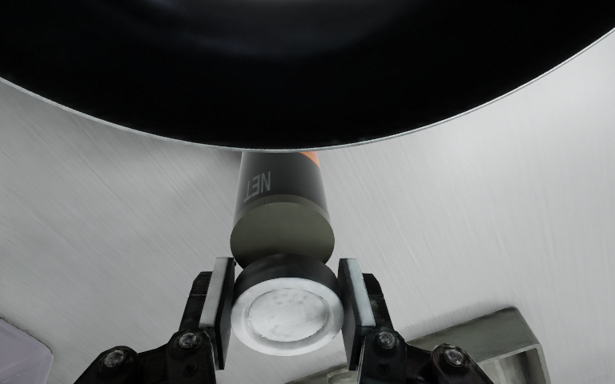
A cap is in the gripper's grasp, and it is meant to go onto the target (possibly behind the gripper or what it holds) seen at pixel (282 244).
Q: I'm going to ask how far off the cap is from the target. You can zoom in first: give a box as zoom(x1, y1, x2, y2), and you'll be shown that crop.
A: zoom(160, 170, 370, 380)
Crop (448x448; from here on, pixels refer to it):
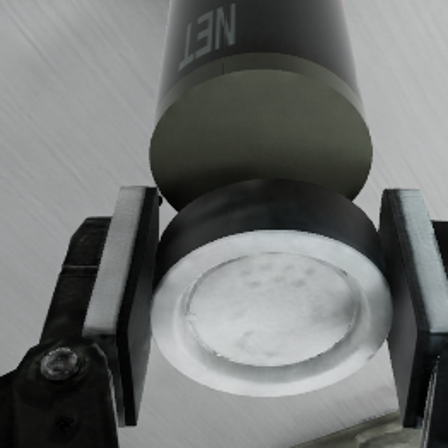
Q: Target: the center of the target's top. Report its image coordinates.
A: (261, 160)
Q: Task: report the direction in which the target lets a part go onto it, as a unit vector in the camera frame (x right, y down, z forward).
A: [-0.06, -0.55, 0.83]
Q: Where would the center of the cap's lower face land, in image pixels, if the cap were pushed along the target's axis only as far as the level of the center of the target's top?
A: (269, 215)
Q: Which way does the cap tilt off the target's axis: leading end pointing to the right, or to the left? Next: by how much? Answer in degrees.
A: 0°
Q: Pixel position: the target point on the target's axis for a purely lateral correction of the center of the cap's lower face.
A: (262, 207)
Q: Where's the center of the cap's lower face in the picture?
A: (270, 264)
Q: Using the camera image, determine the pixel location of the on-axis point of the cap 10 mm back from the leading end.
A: (271, 308)
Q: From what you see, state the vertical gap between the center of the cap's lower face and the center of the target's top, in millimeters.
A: 12.1 mm
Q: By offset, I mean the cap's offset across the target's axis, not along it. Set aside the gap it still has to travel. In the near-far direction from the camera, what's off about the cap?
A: It's too far from the camera.
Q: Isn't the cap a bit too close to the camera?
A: No
